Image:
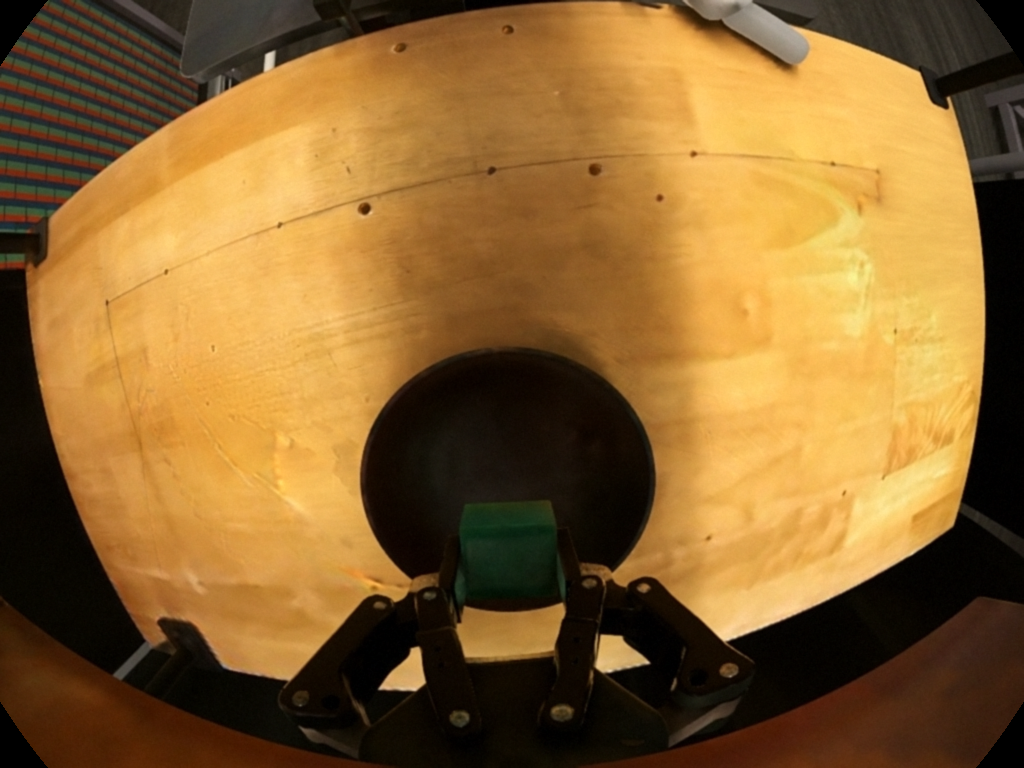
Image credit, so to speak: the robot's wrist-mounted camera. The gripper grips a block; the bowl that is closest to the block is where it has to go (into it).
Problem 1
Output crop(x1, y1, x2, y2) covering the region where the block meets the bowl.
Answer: crop(290, 260, 760, 730)
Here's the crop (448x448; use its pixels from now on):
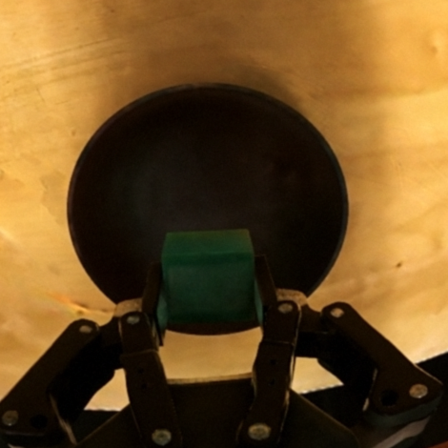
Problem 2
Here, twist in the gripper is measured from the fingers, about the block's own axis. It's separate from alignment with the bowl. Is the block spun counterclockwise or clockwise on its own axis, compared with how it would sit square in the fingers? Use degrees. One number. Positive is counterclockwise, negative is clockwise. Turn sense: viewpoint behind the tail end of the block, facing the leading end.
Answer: -2
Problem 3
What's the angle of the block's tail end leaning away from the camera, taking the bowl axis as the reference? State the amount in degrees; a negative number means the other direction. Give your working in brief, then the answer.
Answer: If it were straight, the block would be seen about 33° from end-on
It's seen about 27° from end-on
Its tail end leans 33 - 27 = 6° toward the camera, so its leading end points away from the camera
Answer: -6
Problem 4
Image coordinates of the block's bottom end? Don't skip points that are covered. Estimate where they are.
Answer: (209, 264)
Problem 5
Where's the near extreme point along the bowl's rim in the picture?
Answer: (208, 88)
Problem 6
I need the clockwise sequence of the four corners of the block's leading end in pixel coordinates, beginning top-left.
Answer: (166, 231), (248, 227), (249, 292), (172, 296)
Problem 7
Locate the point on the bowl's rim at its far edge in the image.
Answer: (207, 332)
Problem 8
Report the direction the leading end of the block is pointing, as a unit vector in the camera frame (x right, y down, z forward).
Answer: [-0.02, -0.10, 1.00]
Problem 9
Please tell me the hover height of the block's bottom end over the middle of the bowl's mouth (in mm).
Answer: 35.5 mm
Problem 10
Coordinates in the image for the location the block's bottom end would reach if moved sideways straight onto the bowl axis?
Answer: (207, 262)
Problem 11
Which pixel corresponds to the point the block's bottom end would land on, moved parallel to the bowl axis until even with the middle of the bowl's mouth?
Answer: (209, 230)
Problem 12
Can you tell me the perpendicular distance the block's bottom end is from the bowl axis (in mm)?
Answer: 1.1 mm
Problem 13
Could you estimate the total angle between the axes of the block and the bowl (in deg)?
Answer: 6 degrees
